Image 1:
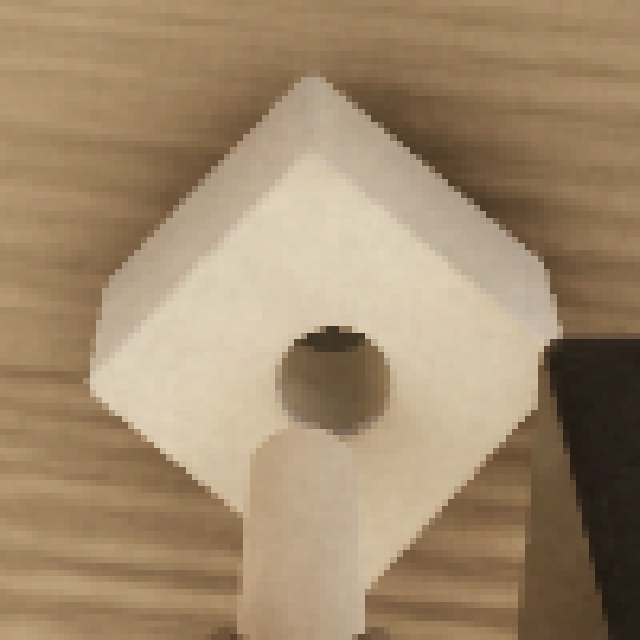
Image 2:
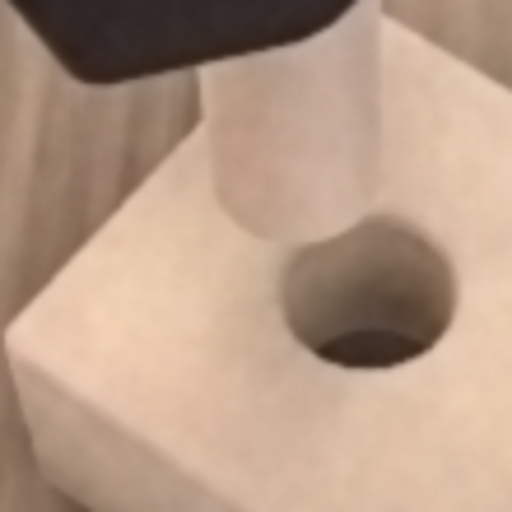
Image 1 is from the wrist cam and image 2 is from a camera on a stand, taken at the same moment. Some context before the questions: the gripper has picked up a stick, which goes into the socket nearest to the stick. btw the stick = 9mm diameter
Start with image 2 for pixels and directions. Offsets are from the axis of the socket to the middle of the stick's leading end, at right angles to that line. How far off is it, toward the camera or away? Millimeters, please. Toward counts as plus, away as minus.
-3 mm
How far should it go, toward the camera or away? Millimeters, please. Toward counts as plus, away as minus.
+3 mm
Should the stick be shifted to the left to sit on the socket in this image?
No
